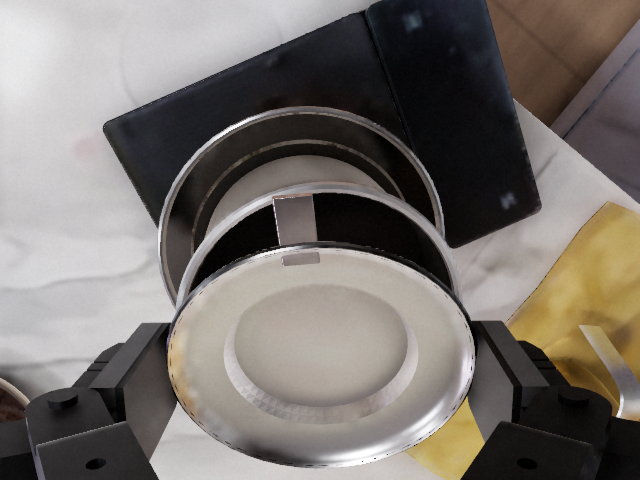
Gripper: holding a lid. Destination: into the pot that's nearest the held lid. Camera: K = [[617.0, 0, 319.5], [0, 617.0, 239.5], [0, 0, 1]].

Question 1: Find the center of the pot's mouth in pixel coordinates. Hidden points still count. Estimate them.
[323, 323]
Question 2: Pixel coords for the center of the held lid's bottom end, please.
[320, 343]
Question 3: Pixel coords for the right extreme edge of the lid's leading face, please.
[410, 331]
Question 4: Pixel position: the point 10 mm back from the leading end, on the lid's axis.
[320, 373]
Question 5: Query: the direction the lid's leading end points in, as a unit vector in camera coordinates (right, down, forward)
[0.01, -0.56, 0.83]
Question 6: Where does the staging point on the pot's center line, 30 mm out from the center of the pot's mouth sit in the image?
[341, 392]
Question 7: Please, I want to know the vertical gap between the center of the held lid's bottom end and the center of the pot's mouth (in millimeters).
8.4
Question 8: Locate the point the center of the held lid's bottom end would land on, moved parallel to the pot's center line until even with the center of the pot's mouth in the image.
[316, 326]
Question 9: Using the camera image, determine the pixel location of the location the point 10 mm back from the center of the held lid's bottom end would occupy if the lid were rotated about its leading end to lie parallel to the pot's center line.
[326, 366]
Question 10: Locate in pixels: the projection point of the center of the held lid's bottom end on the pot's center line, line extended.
[327, 340]
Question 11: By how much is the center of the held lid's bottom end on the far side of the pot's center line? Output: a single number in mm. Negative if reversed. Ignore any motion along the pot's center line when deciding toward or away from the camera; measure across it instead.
0.4
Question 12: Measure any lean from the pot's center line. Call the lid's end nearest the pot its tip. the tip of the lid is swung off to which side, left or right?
right
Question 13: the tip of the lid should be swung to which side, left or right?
left
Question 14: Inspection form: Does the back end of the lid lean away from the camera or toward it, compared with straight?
The back end leans 11° away from the camera.
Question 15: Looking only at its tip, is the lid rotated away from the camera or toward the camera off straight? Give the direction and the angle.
Toward the camera, 11°
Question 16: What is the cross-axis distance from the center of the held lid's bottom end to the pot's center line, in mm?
1.9
